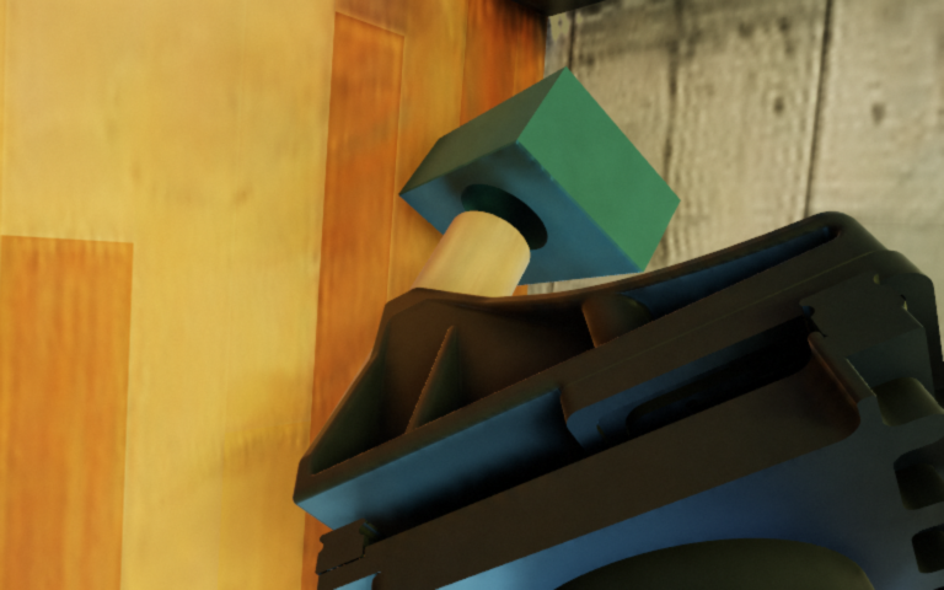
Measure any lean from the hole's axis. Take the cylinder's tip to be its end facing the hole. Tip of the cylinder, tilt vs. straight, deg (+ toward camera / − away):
-10°
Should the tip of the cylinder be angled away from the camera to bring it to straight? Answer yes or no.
no
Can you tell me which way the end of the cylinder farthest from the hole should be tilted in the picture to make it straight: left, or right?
Left
